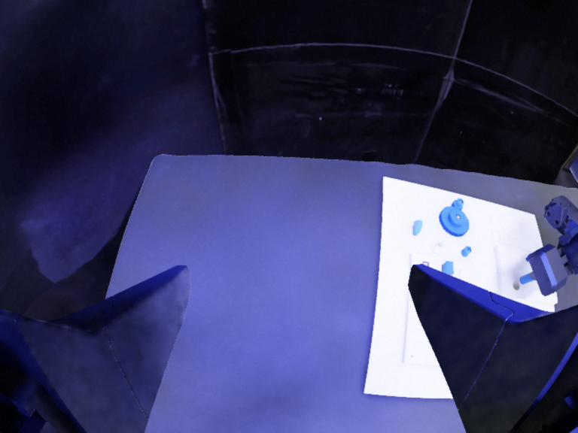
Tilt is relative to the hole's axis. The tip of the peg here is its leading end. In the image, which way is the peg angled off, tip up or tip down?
Tip up

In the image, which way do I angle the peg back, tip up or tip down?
Tip down

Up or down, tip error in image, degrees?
Up 10°

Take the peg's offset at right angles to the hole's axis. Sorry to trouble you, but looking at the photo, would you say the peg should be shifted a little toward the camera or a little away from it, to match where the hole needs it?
toward

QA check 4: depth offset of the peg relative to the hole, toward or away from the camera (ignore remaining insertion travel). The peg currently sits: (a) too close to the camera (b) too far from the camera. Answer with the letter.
b
